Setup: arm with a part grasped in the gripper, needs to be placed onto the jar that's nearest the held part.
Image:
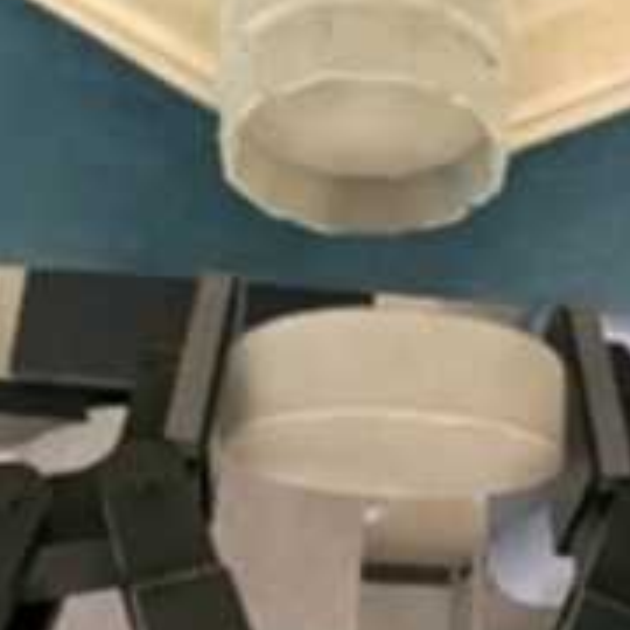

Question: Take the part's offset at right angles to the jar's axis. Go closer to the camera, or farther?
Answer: Closer.

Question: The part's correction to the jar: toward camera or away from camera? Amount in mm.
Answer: Toward camera, 13.6 mm.

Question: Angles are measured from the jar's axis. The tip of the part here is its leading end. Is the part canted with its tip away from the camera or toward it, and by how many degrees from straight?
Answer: Tip toward the camera, 4°

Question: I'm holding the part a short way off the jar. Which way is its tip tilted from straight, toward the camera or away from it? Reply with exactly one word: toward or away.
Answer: toward

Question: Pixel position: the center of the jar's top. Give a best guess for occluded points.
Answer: x=363, y=163

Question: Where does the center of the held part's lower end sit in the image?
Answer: x=397, y=367

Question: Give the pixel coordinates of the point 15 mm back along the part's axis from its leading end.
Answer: x=392, y=457

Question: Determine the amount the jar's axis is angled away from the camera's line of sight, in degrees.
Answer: 56 degrees

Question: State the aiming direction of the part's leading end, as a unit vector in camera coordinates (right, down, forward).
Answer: [0.07, -0.95, 0.30]

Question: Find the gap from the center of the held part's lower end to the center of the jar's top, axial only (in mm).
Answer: 29.9 mm

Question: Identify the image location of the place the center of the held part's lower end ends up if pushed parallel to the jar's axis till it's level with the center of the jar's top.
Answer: x=400, y=208

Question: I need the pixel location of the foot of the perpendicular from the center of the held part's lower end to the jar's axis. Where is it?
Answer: x=356, y=329

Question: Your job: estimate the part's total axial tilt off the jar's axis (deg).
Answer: 5 degrees
